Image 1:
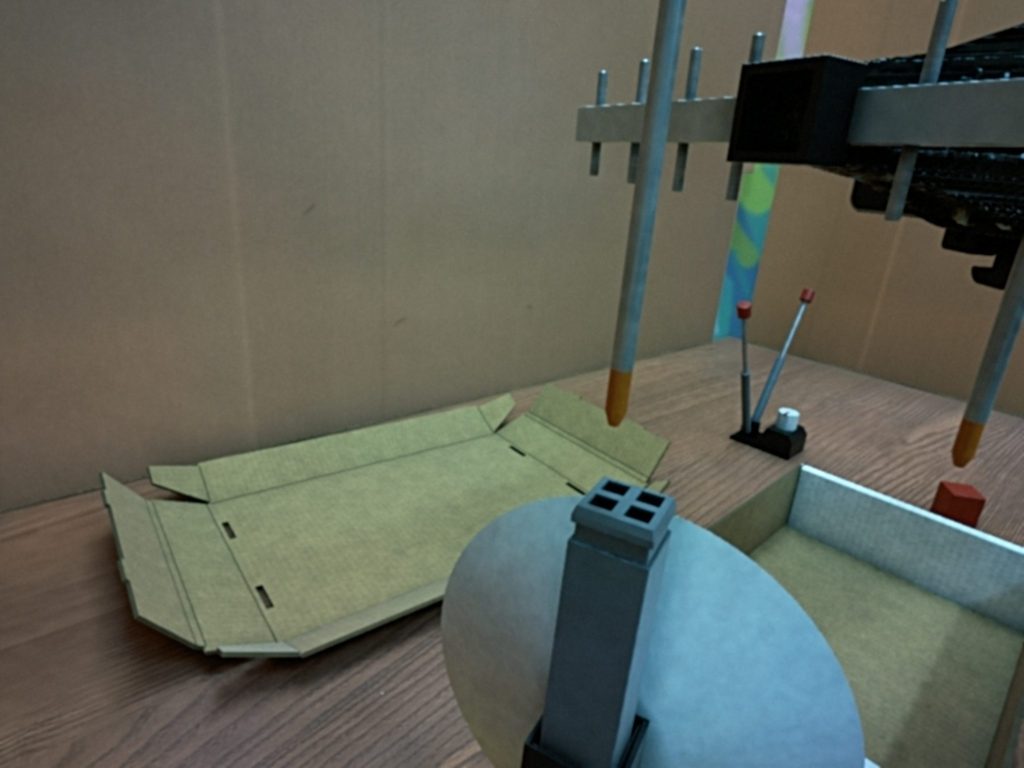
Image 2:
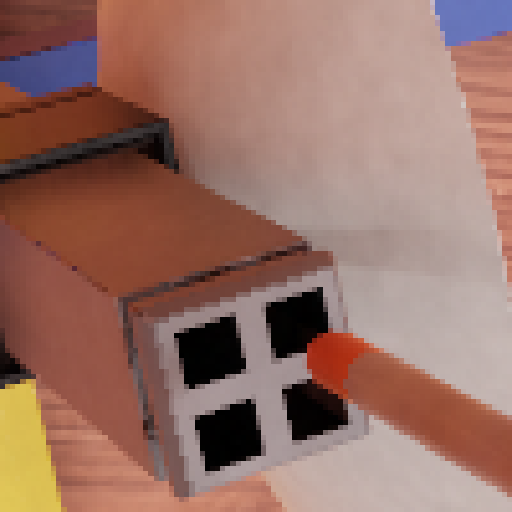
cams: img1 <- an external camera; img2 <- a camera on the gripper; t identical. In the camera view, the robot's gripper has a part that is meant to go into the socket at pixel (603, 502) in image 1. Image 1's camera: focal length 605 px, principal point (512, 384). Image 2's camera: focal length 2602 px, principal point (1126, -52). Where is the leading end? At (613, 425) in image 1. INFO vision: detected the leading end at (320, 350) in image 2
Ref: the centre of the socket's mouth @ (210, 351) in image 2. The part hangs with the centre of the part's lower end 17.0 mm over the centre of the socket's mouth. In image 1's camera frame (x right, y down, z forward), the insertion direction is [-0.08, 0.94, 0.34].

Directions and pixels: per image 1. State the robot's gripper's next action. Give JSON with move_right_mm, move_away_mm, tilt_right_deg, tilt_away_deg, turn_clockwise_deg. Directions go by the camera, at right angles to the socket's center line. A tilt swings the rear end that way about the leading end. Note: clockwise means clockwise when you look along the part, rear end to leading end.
{"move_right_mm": 0.2, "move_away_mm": -6.5, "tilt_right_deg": 0, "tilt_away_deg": -3, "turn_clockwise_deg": 0}
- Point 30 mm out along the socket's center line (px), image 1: (620, 382)
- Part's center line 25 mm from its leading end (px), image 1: (628, 321)
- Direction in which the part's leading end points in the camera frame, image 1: [-0.08, 0.95, 0.30]
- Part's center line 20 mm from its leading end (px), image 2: (396, 393)
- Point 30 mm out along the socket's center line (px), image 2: (299, 425)
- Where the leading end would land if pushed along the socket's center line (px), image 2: (268, 313)
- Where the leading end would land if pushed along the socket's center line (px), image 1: (604, 489)

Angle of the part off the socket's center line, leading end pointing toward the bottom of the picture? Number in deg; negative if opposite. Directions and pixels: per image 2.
1.4

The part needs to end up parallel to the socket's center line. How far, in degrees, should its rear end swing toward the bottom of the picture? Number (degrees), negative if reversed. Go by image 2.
1.4

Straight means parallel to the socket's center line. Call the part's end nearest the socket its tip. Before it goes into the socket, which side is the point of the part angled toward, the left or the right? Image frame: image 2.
It's angled toward the left.

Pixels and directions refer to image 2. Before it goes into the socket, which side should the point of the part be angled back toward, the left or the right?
It should be angled back toward the right.

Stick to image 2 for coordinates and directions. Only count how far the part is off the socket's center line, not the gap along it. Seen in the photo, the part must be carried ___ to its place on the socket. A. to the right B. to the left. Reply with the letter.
B
